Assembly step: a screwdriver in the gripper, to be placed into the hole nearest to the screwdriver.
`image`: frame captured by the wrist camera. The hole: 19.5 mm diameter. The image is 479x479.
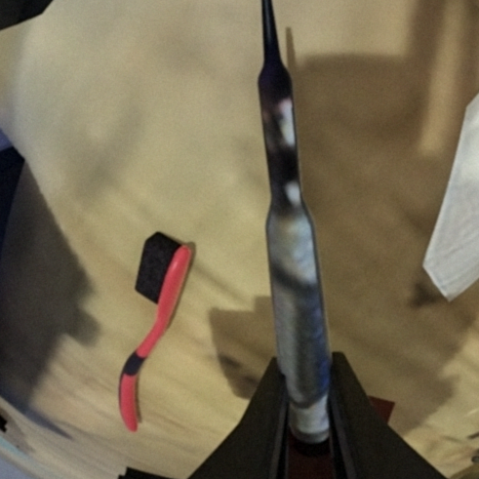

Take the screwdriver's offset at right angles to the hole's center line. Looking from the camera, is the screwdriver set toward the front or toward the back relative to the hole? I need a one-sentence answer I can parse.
It is set toward the back.
